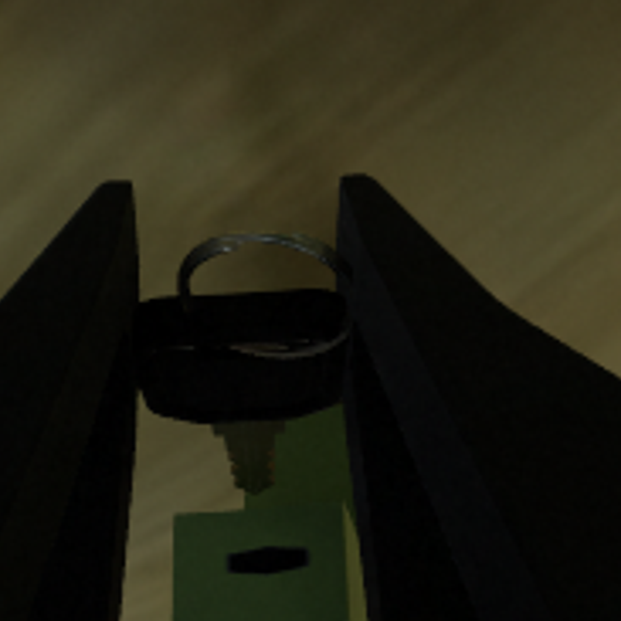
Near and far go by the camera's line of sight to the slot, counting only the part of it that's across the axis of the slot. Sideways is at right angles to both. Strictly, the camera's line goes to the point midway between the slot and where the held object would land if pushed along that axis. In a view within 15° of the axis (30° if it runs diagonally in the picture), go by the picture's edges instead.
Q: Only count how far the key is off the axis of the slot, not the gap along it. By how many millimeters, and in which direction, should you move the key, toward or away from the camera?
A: 8 mm toward the camera

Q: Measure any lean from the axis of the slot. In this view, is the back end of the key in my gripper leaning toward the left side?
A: No

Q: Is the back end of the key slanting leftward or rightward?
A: It slants rightward.
